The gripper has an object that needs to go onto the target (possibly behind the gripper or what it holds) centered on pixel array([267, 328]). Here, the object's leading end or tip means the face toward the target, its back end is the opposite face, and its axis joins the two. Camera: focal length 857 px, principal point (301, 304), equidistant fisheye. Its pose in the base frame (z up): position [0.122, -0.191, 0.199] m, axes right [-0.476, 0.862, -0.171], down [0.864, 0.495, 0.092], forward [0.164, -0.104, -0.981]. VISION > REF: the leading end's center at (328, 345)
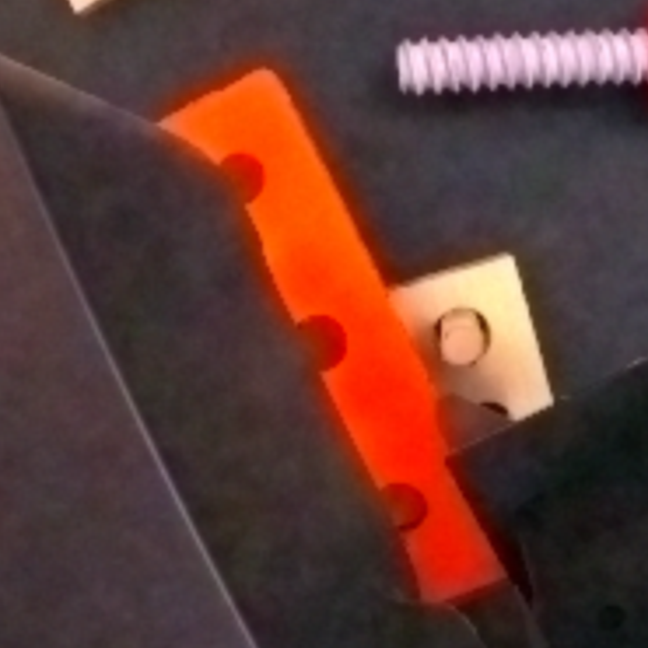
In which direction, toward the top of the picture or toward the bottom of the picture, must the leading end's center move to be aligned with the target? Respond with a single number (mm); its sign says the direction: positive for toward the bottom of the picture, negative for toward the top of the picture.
-0.1
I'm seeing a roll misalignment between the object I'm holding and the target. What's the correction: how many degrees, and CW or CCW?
2° CW
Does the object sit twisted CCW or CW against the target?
It sits twisted 2° CCW.
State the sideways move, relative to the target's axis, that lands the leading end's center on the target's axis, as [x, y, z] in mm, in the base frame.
[8.5, -15.6, 0.0]
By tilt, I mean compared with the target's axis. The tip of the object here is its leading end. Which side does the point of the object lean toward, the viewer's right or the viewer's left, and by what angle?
The viewer's right, 4°
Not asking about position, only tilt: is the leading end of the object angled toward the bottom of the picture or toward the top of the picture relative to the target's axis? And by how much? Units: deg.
down, 6°
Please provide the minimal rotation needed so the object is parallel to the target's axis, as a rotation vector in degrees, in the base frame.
[-7, 3, 0]
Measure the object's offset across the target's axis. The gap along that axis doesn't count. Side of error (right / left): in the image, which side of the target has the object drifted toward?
Right
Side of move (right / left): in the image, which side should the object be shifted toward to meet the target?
Left
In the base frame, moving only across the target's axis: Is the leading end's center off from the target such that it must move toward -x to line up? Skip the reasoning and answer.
no
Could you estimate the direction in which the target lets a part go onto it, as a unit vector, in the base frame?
[0.00, 0.00, -1.00]
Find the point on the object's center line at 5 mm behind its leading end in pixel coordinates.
(322, 346)
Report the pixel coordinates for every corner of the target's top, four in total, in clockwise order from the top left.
(113, 143), (227, 82), (427, 516), (308, 562)
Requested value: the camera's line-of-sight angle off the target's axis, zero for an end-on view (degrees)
14°
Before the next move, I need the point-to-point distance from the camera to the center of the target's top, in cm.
19.8 cm
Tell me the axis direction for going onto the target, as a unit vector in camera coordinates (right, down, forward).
[0.17, -0.09, 0.98]
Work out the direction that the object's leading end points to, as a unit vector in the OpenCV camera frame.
[0.25, 0.01, 0.97]
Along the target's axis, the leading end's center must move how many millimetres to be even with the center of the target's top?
Can't tell exactly from nearly end-on: probably 22 to 43 mm. A side view would help.
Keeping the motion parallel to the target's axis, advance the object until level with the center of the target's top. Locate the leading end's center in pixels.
(344, 330)
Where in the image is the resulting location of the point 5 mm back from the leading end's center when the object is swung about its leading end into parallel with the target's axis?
(324, 349)
